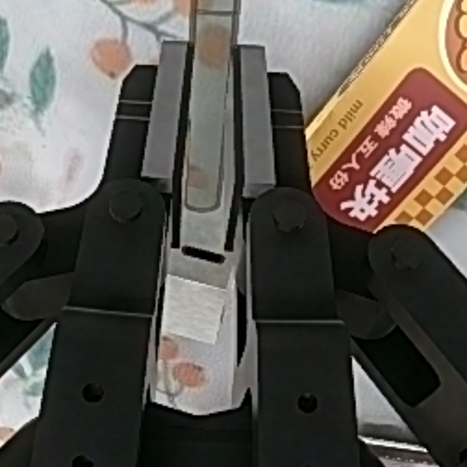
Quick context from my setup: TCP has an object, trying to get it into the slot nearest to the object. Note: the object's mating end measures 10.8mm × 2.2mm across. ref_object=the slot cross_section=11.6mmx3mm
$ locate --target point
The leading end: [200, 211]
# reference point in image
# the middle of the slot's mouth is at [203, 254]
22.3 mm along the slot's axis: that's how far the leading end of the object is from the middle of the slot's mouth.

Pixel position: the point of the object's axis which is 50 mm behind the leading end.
[209, 91]

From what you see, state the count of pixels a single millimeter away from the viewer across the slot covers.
2.8

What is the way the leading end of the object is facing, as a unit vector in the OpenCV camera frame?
[-0.02, 0.62, 0.79]

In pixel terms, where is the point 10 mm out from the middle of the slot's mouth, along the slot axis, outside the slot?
[204, 239]

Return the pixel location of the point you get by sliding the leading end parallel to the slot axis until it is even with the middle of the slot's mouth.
[197, 249]

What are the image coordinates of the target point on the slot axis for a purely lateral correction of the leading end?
[207, 217]

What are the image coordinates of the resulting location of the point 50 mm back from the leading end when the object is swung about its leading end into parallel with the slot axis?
[211, 88]

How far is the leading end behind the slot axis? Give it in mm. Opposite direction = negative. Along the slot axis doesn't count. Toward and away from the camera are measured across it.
2

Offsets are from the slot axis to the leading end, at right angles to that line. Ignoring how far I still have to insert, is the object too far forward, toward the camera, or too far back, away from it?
It's too far back.

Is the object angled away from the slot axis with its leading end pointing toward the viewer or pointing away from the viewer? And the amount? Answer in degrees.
away, 1°

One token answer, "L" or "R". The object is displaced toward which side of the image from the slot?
L

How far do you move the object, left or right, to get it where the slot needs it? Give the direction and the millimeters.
2 mm right
